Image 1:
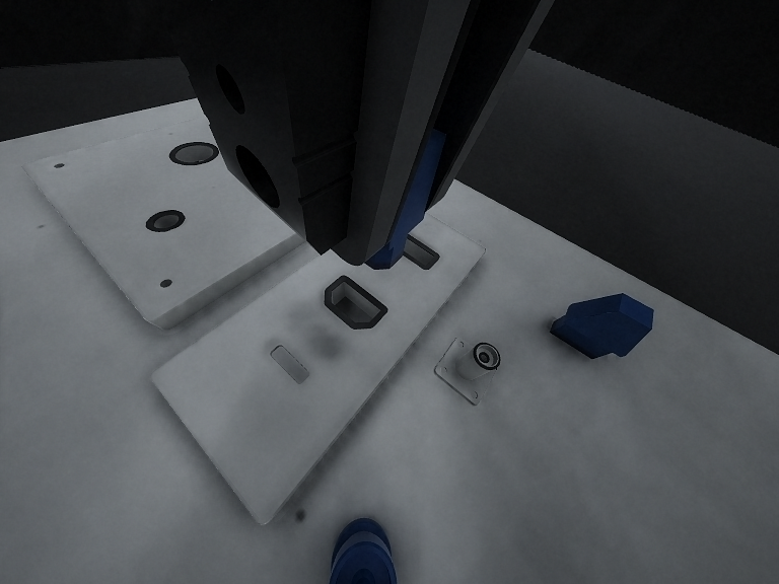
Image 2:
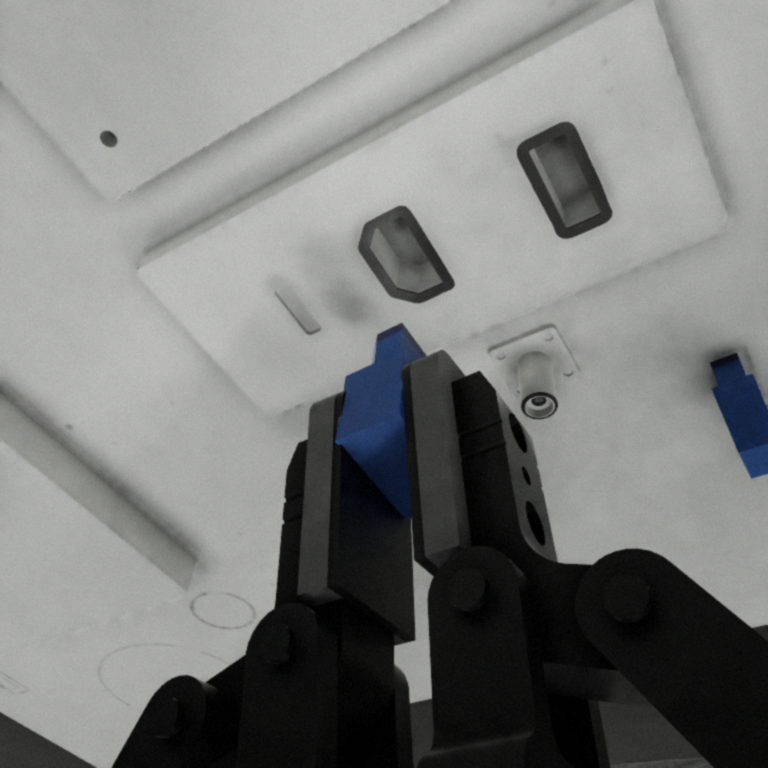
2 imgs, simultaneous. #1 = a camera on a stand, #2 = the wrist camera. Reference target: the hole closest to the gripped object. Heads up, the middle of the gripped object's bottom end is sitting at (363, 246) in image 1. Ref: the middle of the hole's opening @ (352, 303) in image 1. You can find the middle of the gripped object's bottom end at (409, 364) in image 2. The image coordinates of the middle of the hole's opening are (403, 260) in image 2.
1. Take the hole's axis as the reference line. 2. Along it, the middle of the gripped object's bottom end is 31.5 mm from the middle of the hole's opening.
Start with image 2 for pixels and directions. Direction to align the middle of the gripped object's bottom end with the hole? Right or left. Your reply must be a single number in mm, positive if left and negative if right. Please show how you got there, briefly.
Leading end at (409, 364), hole at (403, 260)
Gap along the axis ≈ 31.5 mm
Pushed straight in, it lands at (415, 270)
Its miss has a component of 13.1 px right
Scale that way ≈ 4.68 px/mm
Offset = 13.1 / 4.68 = 2.8 mm
Answer: 2.8
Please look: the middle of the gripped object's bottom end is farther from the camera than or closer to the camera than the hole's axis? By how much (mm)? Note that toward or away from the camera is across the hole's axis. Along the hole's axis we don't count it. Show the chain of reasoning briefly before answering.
Image 2: leading end at (409, 364), hole at (403, 260)
Image 1: leading end at (363, 246), hole at (352, 303)
Let g be the gap along the axis, d the offset away from image 2's camera, and s the offset to the right in image 2
s ≈ 2.8 mm
In image 2 it looks 18.9 mm out along the axis: 0.54 g + 0.84 d - 0.01 s = 18.9
In image 1 it looks 13.6 mm out along the axis: 0.48 g - 0.86 d + 0.17 s = 13.6
Solving: g = 31.5 mm, d = 2.3 mm
Answer: farther, 2.3 mm
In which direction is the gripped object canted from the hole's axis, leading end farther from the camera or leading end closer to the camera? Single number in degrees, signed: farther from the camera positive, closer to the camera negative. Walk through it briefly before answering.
If it were straight, the gripped object would be seen about 40° from end-on
It's seen about 39° from end-on
Its back end leans 40 - 39 = 1° closer to the camera, so its leading end points farther from the camera
Answer: 1
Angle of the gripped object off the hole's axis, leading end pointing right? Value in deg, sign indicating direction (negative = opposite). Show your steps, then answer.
Leading end at (409, 364)
20 mm back along its center line: (404, 440)
If it were straight, that would be at (404, 441)
The difference has a component of 0.2 px right
At about 6.03 px/mm, that's 0.2 / 6.03 = 0.0 mm
Its back end leans asin(0.0 / 20) = 0° that way
Answer: 0
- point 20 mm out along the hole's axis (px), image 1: (351, 269)
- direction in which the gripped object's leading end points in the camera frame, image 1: [-0.11, 0.54, 0.84]
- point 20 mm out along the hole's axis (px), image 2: (398, 315)
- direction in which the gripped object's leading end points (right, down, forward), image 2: [0.06, -0.65, 0.76]
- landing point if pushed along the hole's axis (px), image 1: (362, 307)
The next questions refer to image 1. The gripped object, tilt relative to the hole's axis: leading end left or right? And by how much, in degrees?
0 deg
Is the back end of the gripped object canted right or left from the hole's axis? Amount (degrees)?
0 deg
